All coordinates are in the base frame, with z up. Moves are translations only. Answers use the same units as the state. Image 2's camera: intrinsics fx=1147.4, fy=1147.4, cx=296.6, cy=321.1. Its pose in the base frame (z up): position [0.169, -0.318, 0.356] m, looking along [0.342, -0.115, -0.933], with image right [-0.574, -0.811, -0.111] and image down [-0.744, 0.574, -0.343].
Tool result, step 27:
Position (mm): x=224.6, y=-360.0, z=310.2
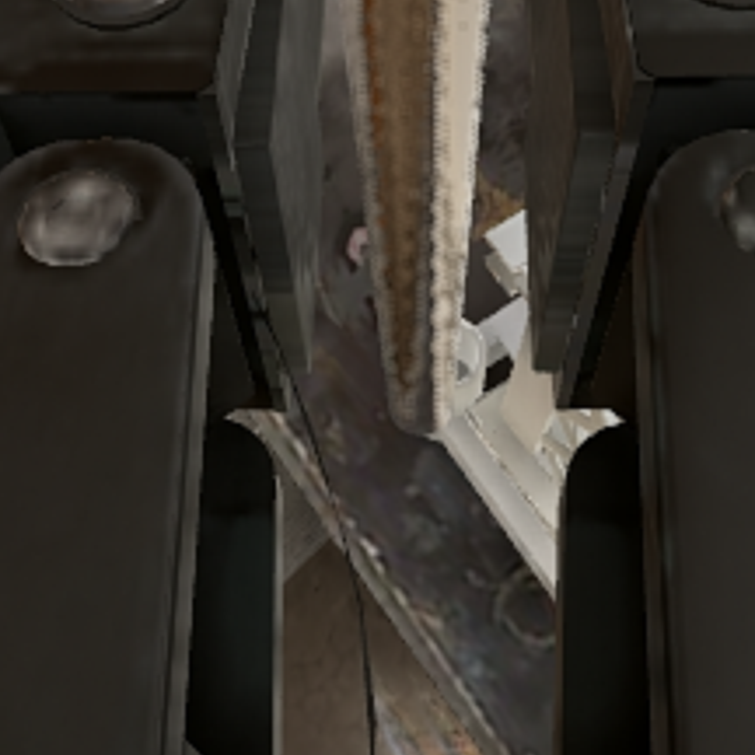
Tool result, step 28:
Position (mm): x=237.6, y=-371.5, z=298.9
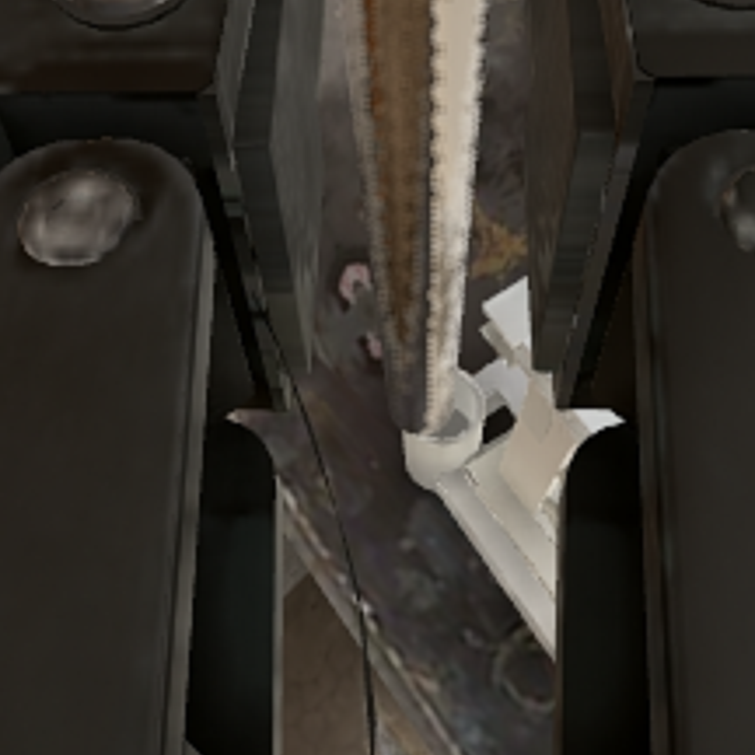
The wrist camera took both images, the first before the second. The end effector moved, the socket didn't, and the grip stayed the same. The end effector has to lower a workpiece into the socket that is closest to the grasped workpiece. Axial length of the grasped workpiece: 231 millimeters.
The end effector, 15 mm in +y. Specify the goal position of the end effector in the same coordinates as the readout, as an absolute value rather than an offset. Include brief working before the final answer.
Now at x=237.6, y=-371.5, z=298.9
Move by x=0.0, y=15.0, z=0.0
x: 237.6 + 0.0 = 237.6
y: -371.5 + 15.0 = -356.5
z: 298.9 + 0.0 = 298.9
Answer: x=237.6, y=-356.5, z=298.9
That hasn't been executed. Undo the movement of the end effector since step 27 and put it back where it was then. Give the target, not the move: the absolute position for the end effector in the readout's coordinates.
x=224.6, y=-360.0, z=310.2
